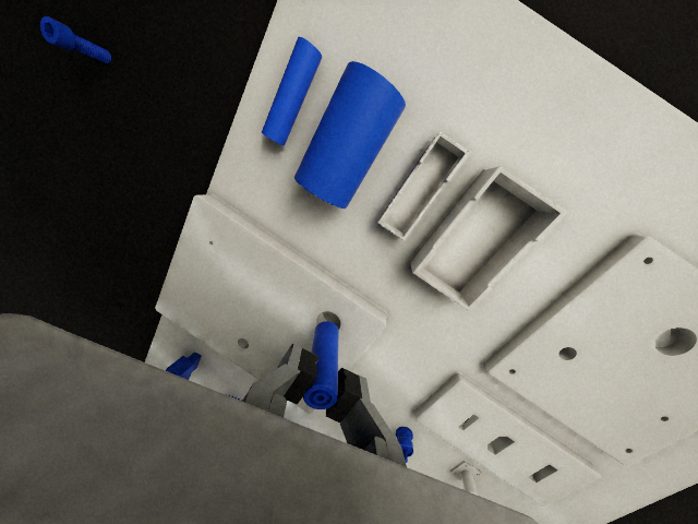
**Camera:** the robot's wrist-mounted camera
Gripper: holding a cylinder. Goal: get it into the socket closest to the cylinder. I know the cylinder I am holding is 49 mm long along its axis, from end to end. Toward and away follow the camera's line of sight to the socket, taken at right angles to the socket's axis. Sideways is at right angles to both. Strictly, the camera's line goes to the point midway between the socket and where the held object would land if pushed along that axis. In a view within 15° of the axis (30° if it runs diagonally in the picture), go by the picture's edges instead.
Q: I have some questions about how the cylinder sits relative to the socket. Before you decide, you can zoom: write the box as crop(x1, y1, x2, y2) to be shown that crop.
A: crop(250, 290, 400, 440)
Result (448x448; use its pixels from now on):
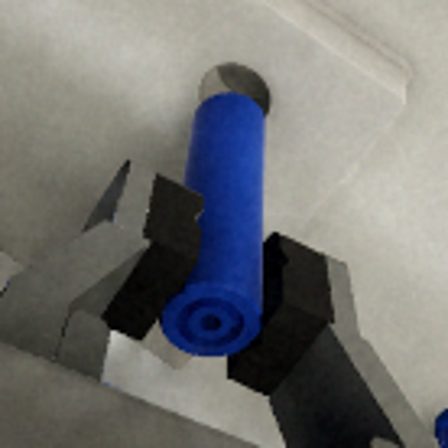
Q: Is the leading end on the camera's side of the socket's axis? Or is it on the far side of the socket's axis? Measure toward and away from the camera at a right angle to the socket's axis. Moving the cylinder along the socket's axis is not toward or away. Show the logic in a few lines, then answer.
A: Leading end at [229, 121], socket at [234, 97]
Gap along the axis ≈ 4.8 mm
Pushed straight in, it lands at [235, 110]
Its miss has a component of 11.0 px away from the camera
Scale that way ≈ 3.74 px/mm
Offset = 11.0 / 3.74 = 2.9 mm
Answer: far side
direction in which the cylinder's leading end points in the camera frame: [-0.03, -0.36, 0.93]
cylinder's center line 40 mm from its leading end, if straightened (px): [163, 255]
